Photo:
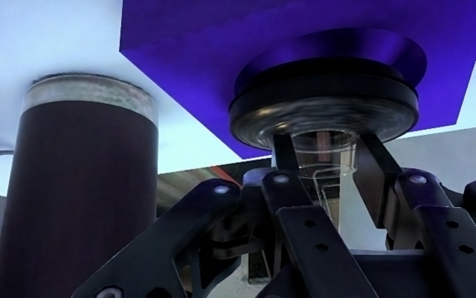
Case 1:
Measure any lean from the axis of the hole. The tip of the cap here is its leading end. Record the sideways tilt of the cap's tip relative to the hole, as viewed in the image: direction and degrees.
Right, 4°
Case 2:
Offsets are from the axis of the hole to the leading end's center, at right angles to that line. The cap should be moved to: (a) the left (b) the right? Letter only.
b
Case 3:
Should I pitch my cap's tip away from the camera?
Yes.
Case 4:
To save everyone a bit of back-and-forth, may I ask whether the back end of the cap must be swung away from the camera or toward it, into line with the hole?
Toward
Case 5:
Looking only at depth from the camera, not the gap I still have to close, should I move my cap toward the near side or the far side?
Toward the far side.
